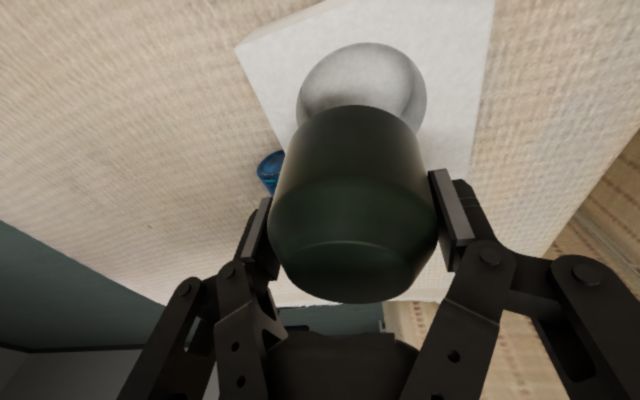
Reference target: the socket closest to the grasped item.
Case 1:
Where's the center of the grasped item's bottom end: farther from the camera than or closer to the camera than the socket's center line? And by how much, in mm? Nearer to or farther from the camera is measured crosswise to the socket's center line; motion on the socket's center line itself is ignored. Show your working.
Leading end at [350, 170], socket at [359, 117]
Gap along the axis ≈ 30.0 mm
Pushed straight in, it lands at [348, 142]
Its miss has a component of 23.0 px farther from the camera
Scale that way ≈ 1.42 px/mm
Offset = 23.0 / 1.42 = 16.2 mm
=> Farther, 16.2 mm
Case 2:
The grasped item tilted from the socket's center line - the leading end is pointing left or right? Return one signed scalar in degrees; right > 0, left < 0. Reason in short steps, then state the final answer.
Leading end at [350, 170]
50 mm back along its center line: [348, 243]
If it were straight, that would be at [356, 244]
The difference has a component of 8.1 px left
At about 2.37 px/mm, that's 8.1 / 2.37 = 3.4 mm
Its rear end leans asin(3.4 / 50) = 4° that way, so its leading end points right
=> 4
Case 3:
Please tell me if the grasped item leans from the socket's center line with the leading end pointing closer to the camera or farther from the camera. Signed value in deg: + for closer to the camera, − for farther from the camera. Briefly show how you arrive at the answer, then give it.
If it were straight, the grasped item would be seen about 39° from end-on
It's seen about 38° from end-on
Its rear end leans 39 - 38 = 1° closer to the camera, so its leading end points farther from the camera
=> -1
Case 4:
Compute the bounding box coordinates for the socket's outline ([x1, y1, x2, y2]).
[296, 42, 426, 168]
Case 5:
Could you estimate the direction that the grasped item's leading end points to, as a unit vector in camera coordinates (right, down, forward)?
[0.11, -0.70, 0.70]
